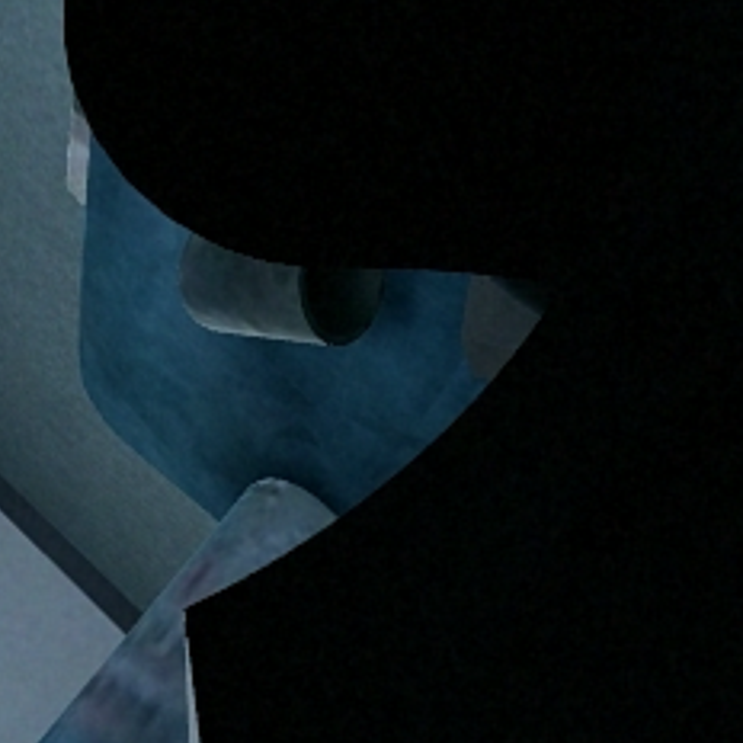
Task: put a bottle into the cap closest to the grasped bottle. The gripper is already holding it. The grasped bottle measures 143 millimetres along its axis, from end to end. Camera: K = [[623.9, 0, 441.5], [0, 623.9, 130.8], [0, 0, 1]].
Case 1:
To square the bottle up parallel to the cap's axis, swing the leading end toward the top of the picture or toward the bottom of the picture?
Down
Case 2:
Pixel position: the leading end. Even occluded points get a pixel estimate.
[492, 309]
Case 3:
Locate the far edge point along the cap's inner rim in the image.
[381, 276]
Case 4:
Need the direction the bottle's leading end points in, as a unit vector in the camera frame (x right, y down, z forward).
[-0.86, -0.06, 0.51]
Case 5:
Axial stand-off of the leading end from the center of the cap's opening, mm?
32.0 mm
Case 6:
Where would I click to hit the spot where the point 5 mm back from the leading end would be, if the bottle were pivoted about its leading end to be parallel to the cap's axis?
[520, 311]
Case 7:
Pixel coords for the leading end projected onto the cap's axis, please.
[494, 281]
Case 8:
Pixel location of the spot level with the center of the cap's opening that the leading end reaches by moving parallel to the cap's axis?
[343, 298]
